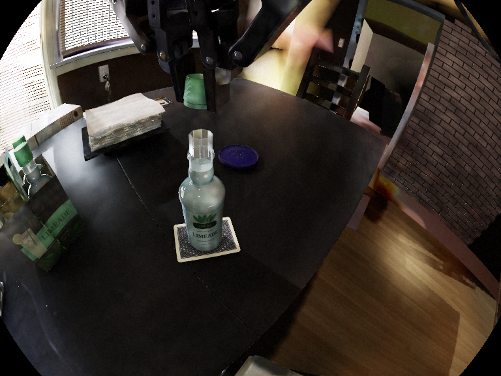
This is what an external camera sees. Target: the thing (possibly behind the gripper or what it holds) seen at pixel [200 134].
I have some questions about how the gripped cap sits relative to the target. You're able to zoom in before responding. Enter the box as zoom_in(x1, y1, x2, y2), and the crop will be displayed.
zoom_in(120, 60, 240, 180)
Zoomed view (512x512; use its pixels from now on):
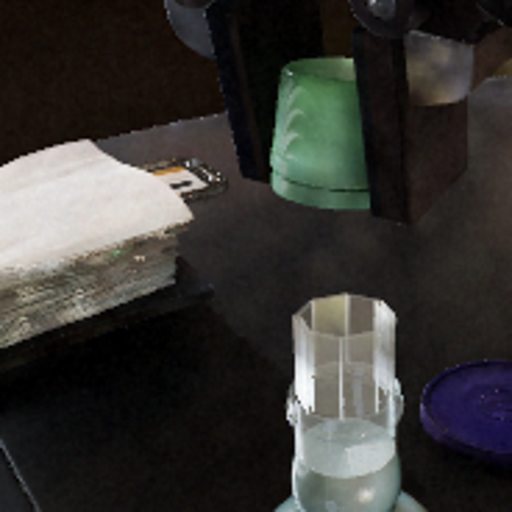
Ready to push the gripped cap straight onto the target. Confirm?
Not yet. Swing the gripped cap's top 5 degrees left, pivoting on its bottom. Then guide it straight on.
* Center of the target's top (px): (344,315)
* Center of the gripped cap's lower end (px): (339,187)
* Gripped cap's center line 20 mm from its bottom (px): (351,82)
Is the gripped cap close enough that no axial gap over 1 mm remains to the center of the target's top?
No
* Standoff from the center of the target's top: 27.5 mm
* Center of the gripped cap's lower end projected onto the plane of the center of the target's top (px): (337,318)
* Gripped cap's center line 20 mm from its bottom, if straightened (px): (342,82)
